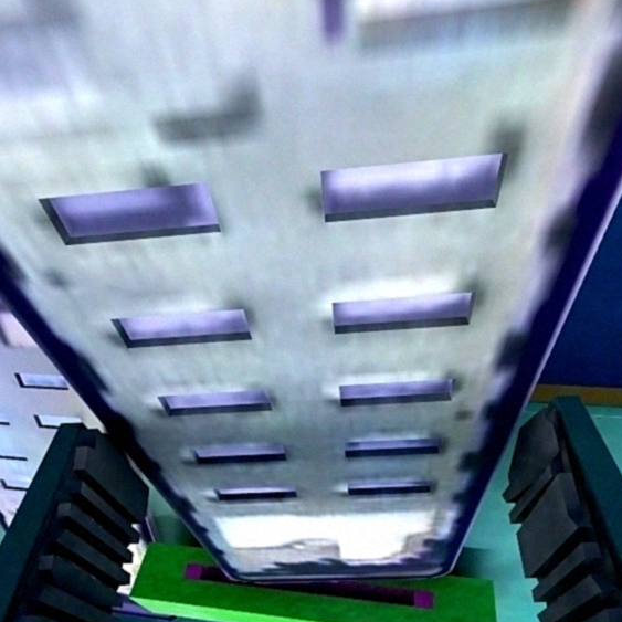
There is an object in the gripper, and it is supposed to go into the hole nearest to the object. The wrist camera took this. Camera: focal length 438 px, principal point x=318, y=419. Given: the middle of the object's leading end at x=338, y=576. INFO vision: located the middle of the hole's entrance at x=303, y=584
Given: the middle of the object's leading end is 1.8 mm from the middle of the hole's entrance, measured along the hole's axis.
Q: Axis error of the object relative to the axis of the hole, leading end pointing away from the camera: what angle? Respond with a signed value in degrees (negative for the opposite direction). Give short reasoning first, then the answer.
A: Leading end at x=338, y=576
50 mm back along its center line: x=327, y=517
If it were straight, that would be at x=327, y=518
The difference has a component of 0.9 px away from the camera
At about 3.51 px/mm, that's 0.9 / 3.51 = 0.3 mm
Its back end leans asin(0.3 / 50) = 0° that way
Answer: 0
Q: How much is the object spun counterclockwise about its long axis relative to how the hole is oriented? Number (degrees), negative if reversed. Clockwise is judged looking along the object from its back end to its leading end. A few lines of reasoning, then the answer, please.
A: Across its leading end, its midline runs from x=246, y=578 to x=433, y=574
Matched to the hole, that would run from x=248, y=566 to x=434, y=587
So it's rolled about 8° counterclockwise
Answer: 8
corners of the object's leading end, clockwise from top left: x=247, y=574, x=433, y=569, x=434, y=579, x=246, y=583
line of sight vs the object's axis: 18°
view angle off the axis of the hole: 18°
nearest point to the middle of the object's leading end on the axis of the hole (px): x=303, y=583
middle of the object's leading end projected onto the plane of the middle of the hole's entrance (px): x=338, y=578
